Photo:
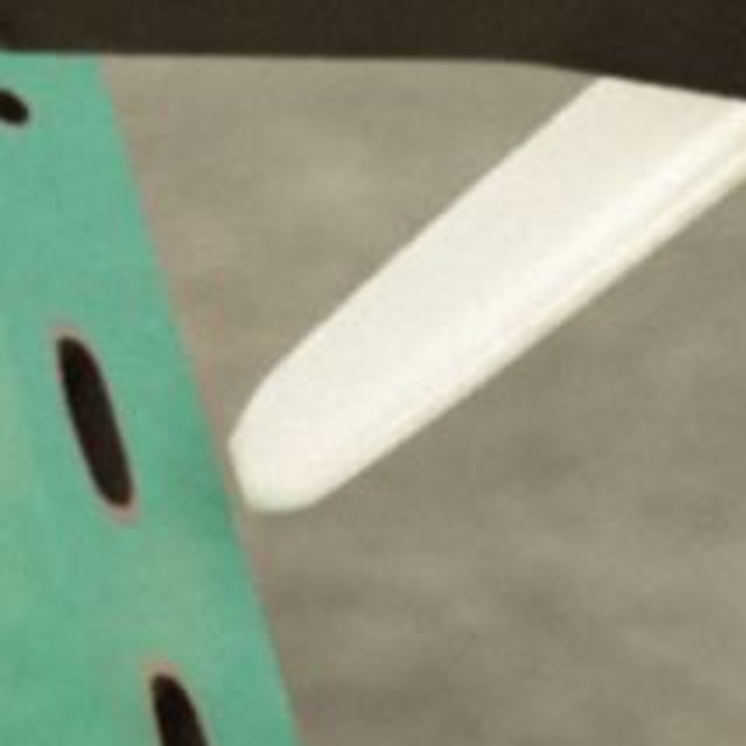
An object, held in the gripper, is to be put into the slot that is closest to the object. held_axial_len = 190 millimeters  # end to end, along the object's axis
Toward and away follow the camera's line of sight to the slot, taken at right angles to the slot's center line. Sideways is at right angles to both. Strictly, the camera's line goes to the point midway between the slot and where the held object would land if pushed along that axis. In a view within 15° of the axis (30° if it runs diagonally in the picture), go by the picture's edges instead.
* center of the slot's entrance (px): (93, 421)
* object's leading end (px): (238, 479)
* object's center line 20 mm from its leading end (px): (465, 298)
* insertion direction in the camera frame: [-0.44, 0.67, 0.60]
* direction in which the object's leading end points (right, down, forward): [-0.72, 0.58, 0.37]
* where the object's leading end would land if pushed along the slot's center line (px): (217, 509)
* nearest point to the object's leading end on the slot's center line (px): (113, 391)
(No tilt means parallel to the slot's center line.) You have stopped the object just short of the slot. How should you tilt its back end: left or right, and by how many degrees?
Left, 15.9°
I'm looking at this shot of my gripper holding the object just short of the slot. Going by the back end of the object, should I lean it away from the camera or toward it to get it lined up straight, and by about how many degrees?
Toward the camera, 14.1°
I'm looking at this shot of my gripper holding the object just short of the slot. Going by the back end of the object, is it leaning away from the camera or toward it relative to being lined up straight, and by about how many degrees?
Away from the camera, 14.1°
